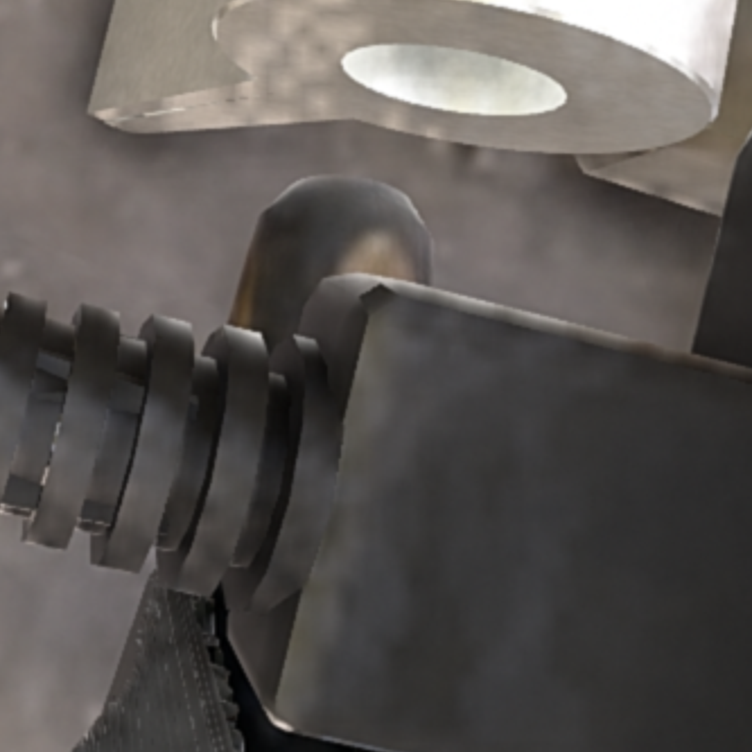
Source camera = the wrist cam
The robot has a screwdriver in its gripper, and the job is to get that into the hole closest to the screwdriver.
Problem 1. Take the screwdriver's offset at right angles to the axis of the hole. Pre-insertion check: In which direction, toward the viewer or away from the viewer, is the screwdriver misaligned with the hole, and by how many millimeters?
Away from the viewer, 3.9 mm

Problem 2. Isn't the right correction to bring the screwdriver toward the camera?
Yes

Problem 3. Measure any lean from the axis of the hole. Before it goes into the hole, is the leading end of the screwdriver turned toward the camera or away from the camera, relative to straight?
away

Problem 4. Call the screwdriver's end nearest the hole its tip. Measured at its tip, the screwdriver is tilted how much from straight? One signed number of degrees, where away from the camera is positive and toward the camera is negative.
+14°

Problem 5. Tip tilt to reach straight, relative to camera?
14° toward the camera.

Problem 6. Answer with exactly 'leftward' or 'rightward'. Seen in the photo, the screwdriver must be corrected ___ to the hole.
rightward

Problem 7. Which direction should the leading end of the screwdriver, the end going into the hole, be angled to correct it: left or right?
right

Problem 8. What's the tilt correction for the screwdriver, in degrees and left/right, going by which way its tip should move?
3° right
